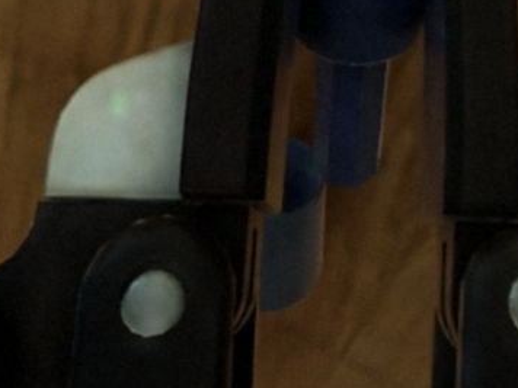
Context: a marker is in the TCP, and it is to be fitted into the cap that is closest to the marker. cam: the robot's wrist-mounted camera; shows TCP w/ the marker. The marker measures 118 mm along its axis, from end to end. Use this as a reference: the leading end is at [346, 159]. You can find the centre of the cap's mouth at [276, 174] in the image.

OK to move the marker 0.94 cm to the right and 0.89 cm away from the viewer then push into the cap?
Not yet. That move goes the wrong way. Swing the marker's back end 5 deg to the right, pivoting on its leading end. Move the marker 0.94 cm to the left and 0.89 cm away from the viewer. Then push it straight in.
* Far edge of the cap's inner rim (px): [283, 138]
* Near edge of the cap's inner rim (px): [269, 212]
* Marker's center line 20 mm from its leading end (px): [353, 53]
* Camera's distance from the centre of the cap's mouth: 15.2 cm
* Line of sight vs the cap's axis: 36 deg
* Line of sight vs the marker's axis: 38 deg
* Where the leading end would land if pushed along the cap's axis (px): [332, 234]
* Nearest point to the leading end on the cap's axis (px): [286, 97]
